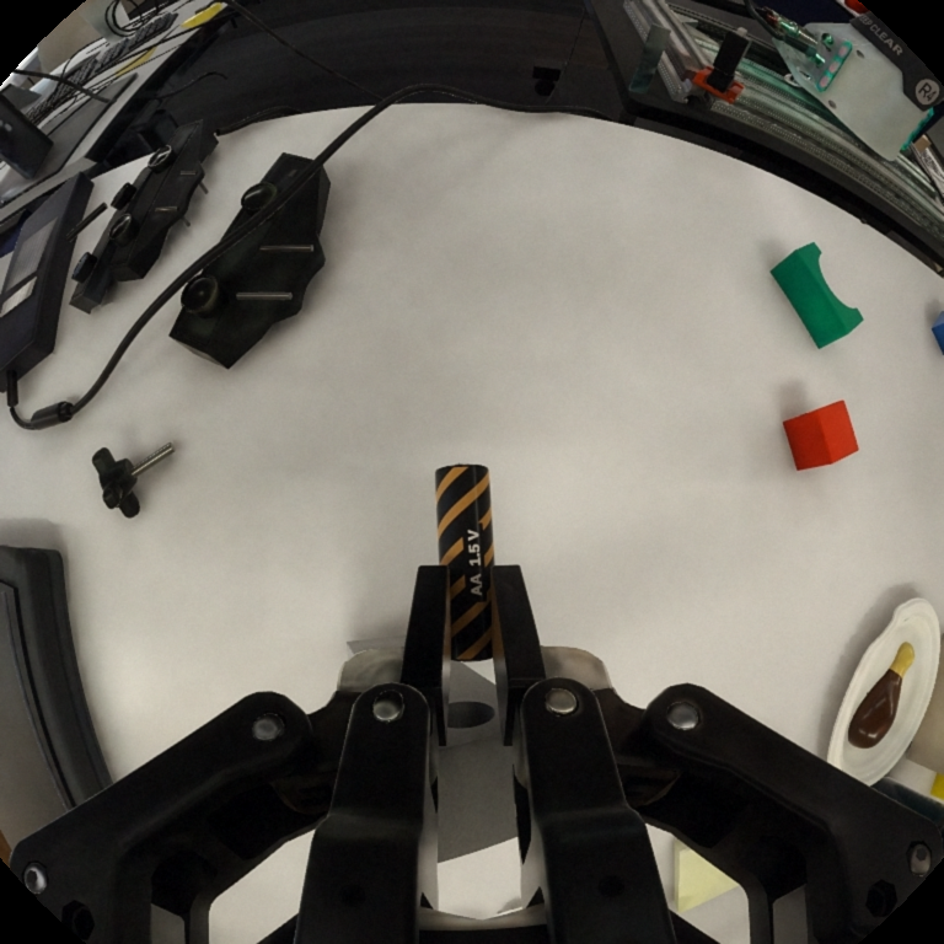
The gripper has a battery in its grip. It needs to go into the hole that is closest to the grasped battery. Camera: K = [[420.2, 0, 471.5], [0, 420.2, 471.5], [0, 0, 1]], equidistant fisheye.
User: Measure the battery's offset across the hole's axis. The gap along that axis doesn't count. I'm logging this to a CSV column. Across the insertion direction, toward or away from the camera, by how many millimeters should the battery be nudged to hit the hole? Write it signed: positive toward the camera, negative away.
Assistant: 4.9

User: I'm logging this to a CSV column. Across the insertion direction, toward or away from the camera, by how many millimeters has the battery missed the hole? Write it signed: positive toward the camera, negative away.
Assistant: -4.9

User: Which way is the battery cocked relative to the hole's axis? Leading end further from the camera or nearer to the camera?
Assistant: nearer

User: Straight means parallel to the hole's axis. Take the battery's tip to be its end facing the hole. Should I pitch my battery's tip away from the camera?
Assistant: Yes.
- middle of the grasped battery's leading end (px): x=472, y=655
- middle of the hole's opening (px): x=463, y=713
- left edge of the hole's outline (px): x=431, y=715
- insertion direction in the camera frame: [0.07, 0.99, -0.12]
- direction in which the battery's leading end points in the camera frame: [0.06, 0.98, -0.19]
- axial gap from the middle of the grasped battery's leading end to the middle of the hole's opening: 14.5 mm
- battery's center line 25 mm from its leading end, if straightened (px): x=465, y=560
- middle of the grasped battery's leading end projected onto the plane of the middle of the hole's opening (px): x=475, y=705
